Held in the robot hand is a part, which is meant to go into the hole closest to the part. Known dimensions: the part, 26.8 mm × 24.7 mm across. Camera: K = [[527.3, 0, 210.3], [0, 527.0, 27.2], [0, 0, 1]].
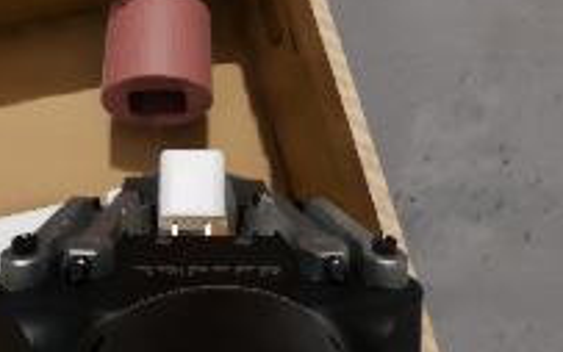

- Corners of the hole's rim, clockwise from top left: [124, 91], [186, 89], [187, 114], [131, 115]
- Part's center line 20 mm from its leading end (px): [191, 204]
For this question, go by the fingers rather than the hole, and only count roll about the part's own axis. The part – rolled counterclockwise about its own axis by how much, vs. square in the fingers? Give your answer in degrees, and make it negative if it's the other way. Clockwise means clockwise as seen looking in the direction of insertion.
-0.8
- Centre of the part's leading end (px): [191, 157]
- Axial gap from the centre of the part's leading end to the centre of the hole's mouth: 32.2 mm
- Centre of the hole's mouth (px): [157, 103]
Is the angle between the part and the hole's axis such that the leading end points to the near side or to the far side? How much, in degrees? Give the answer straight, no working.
Near side, 1.9°
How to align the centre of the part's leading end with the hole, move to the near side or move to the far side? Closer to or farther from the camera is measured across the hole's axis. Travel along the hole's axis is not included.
Far side
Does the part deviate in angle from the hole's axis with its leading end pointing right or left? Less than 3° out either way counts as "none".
none
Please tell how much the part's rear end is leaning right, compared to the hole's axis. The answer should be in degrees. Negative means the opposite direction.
-1.2
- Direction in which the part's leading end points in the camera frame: [-0.01, -0.84, 0.55]
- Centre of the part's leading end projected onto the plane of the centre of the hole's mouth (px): [190, 91]
